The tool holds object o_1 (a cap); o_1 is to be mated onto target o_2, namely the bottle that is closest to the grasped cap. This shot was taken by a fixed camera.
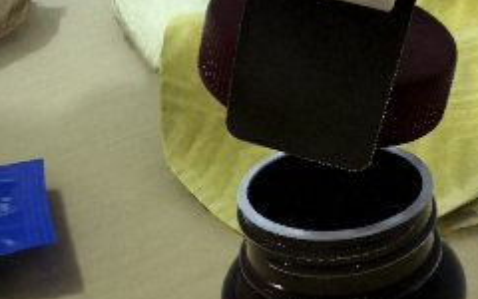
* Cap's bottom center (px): (322, 81)
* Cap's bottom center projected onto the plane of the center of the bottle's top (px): (331, 193)
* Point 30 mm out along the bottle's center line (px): (321, 23)
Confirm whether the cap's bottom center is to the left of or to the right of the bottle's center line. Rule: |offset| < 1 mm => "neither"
neither
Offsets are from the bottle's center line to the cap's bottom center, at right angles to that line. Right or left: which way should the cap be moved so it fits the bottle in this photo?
right
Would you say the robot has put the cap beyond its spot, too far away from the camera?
No
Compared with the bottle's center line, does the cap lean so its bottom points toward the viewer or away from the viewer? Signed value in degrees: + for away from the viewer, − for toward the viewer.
5
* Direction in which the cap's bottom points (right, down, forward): [-0.19, 0.82, 0.55]
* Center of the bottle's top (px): (334, 183)
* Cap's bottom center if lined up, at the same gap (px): (325, 72)
